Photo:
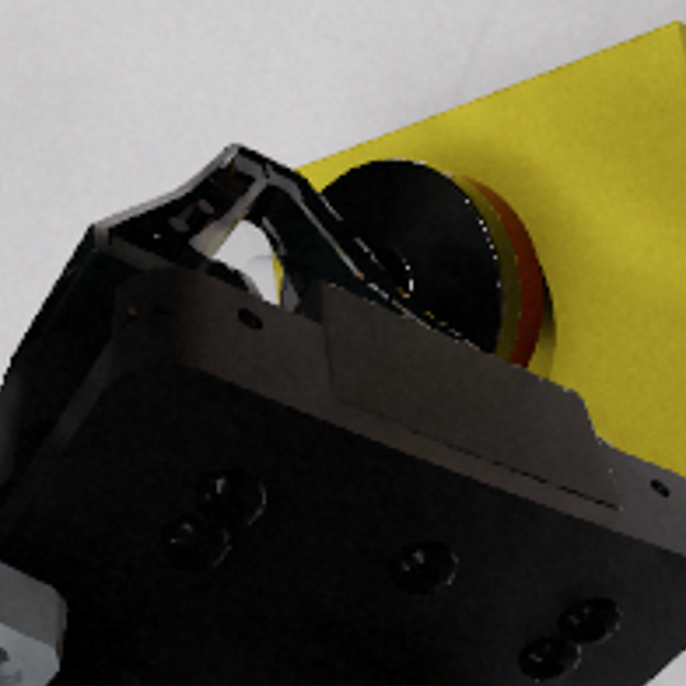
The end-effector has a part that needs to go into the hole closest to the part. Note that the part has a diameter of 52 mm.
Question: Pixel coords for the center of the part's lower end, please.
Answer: (434, 300)

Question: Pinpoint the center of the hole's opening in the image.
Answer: (439, 333)

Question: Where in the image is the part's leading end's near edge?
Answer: (544, 298)

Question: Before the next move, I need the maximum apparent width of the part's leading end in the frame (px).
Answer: 255 px

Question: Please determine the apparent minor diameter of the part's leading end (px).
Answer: 205 px

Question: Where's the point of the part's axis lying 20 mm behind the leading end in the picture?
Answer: (368, 300)

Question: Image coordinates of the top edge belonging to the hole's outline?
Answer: (439, 197)

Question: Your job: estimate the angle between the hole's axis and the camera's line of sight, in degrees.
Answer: 37.5°

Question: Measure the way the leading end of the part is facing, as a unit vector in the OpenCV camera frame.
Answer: [0.69, 0.14, 0.71]

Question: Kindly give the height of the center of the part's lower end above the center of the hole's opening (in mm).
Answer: 1 mm

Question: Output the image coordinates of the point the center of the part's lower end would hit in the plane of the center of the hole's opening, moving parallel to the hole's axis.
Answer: (437, 300)
